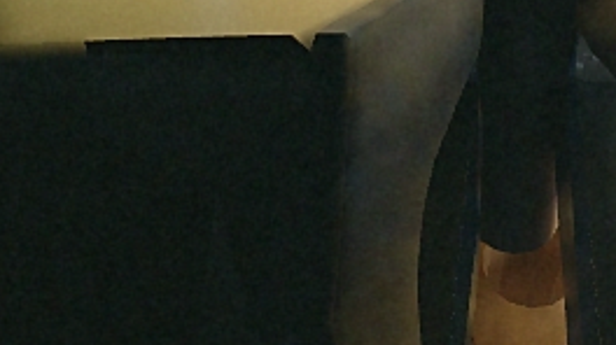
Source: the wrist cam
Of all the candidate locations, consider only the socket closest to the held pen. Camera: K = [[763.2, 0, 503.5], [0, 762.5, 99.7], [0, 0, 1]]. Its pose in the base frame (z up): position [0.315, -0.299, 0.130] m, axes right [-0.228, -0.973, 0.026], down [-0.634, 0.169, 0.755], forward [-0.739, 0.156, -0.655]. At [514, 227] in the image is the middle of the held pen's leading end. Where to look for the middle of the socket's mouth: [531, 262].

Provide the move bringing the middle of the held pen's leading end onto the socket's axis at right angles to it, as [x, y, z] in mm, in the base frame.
[-0.9, -2.6, 2.0]
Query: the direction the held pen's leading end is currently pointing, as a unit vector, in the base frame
[-0.94, 0.26, 0.23]
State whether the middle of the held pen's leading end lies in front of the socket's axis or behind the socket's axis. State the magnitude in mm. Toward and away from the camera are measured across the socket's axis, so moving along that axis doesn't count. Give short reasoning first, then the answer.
Leading end at [514, 227], socket at [531, 262]
Gap along the axis ≈ 5.4 mm
Pushed straight in, it lands at [509, 249]
Its miss has a component of 8.7 px away from the viewer
Scale that way ≈ 6.57 px/mm
Offset = 8.7 / 6.57 = 1.3 mm
Answer: behind, 1.3 mm
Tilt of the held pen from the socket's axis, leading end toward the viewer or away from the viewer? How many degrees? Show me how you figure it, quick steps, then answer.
If it were straight, the held pen would be seen about 32° from end-on
It's seen about 45° from end-on
Its rear end leans 45 - 32 = 13° away from the viewer, so its leading end points toward the viewer
Answer: toward, 13°
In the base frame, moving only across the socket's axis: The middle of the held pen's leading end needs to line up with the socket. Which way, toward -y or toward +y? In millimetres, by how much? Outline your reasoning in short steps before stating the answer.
Move to the right ≈ 3.1 mm, along [-0.31, -0.92, 0.22]
Move away from the viewer ≈ -1.3 mm, along [-0.07, -0.21, -0.97]
y: 3.1 × -0.92 + -1.3 × -0.21 = -2.6 mm
Answer: -y, 2.6 mm
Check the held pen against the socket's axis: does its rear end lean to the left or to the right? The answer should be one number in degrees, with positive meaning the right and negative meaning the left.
-6
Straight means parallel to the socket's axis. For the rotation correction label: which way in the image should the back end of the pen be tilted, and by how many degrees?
Right, 6°
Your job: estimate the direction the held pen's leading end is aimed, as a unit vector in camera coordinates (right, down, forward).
[-0.03, 0.81, 0.59]
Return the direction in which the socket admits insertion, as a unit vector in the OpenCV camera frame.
[-0.09, 0.65, 0.75]
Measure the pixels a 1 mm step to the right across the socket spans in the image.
7.5
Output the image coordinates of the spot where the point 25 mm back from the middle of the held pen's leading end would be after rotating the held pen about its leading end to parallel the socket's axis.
[538, 101]
